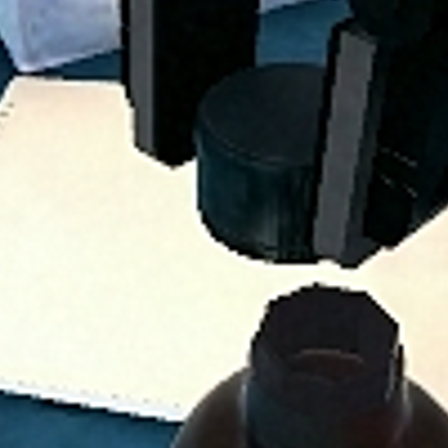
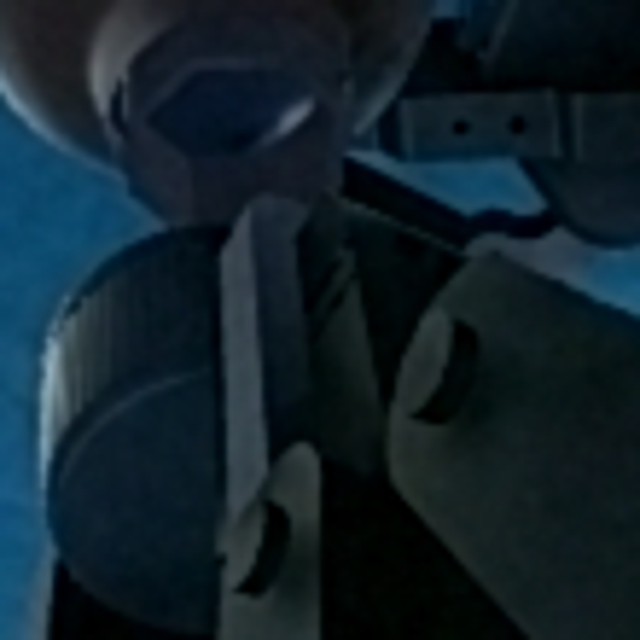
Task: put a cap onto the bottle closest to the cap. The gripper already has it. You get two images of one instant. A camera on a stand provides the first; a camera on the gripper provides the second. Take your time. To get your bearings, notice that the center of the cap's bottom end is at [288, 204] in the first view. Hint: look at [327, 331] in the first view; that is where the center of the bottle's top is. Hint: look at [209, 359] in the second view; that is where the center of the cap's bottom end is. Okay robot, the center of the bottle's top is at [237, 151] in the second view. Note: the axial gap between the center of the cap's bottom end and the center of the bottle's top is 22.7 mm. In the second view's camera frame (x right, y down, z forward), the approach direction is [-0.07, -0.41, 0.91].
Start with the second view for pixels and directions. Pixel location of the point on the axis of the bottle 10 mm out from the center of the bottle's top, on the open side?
[247, 205]

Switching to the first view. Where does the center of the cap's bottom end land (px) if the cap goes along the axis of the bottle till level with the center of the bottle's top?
[287, 303]

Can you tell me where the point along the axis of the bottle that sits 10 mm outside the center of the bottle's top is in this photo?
[329, 289]

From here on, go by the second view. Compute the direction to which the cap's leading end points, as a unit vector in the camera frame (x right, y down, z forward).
[-0.06, -0.39, 0.92]

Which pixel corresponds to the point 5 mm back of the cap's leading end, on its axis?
[212, 395]

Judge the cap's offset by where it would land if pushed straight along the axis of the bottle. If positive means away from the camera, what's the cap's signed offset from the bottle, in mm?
+7.4 mm

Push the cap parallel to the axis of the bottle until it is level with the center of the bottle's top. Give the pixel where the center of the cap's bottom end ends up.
[192, 219]

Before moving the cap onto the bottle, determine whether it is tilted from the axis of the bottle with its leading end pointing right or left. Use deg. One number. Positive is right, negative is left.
+1
